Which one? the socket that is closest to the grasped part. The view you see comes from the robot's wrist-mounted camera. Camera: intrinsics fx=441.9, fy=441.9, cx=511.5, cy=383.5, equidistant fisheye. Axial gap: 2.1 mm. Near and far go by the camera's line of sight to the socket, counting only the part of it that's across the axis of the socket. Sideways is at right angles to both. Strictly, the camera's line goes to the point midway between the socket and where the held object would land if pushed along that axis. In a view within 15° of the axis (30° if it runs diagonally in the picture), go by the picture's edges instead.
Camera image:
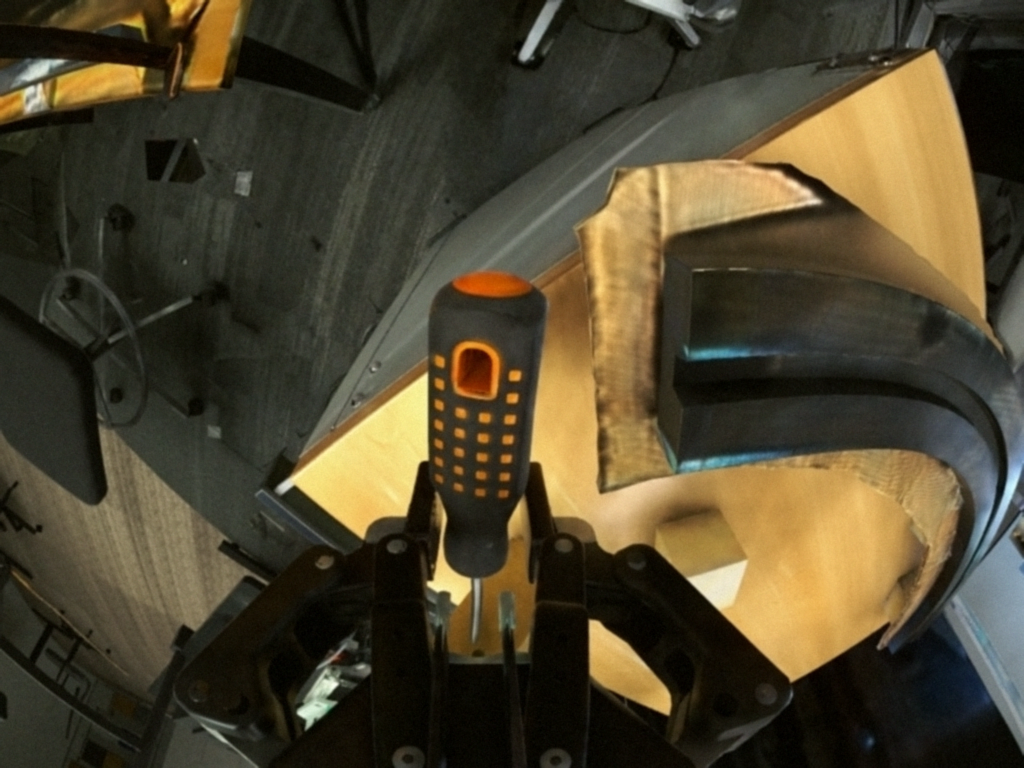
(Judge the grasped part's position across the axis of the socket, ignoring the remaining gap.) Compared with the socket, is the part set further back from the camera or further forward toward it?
Further back
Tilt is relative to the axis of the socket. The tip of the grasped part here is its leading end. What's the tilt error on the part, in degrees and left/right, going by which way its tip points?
17° left
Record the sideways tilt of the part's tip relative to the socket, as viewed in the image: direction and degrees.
Left, 17°
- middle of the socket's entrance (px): (478, 654)
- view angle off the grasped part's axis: 27 degrees
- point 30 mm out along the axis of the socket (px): (455, 626)
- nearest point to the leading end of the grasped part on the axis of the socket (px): (476, 652)
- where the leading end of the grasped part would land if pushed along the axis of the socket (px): (475, 645)
